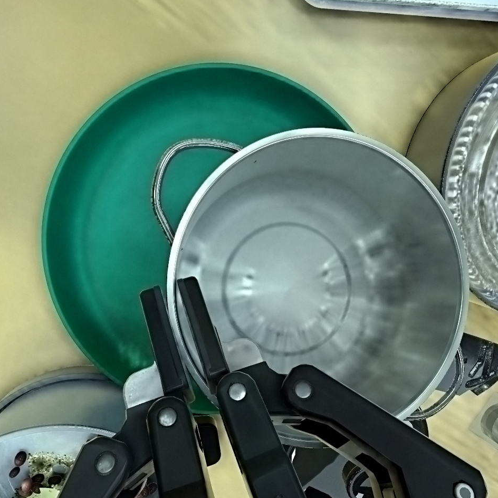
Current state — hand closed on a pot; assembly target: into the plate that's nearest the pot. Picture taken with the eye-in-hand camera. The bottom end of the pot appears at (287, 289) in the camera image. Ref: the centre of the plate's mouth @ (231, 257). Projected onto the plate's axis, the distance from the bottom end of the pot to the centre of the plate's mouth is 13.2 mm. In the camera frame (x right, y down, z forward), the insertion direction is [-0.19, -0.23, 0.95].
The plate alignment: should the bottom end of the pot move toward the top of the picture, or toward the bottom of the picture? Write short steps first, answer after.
Leading end at (287, 289), plate at (231, 257)
Gap along the axis ≈ 13.2 mm
Pushed straight in, it lands at (281, 283)
Its miss has a component of 28.2 px toward the bottom of the picture
Scale that way ≈ 1.83 px/mm
Offset = 28.2 / 1.83 = 15.4 mm
Final answer: Up
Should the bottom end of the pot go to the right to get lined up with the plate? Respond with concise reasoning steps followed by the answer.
Leading end at (287, 289), plate at (231, 257)
Gap along the axis ≈ 13.2 mm
Pushed straight in, it lands at (281, 283)
Its miss has a component of 49.5 px to the right
Scale that way ≈ 1.82 px/mm
Offset = 49.5 / 1.82 = 27.2 mm
Final answer: No
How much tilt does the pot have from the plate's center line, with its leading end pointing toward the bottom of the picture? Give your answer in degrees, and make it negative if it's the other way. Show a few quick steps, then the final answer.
Leading end at (287, 289)
50 mm back along its center line: (324, 288)
If it were straight, that would be at (324, 318)
The difference has a component of 28.8 px toward the top of the picture
At about 2.49 px/mm, that's 28.8 / 2.49 = 11.6 mm
Its back end leans asin(11.6 / 50) = 13° that way, so its leading end points toward the bottom of the picture
Final answer: +13
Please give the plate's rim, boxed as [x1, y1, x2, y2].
[47, 68, 386, 410]
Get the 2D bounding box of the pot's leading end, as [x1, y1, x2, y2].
[190, 192, 375, 384]
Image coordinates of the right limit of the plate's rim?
(388, 252)
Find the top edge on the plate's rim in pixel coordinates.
(229, 67)
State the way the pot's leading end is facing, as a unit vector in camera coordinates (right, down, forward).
[-0.19, 0.00, 0.98]
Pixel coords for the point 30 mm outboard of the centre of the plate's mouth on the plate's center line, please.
(241, 266)
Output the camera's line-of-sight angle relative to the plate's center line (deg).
12 degrees
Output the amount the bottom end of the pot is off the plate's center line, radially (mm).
31.2 mm
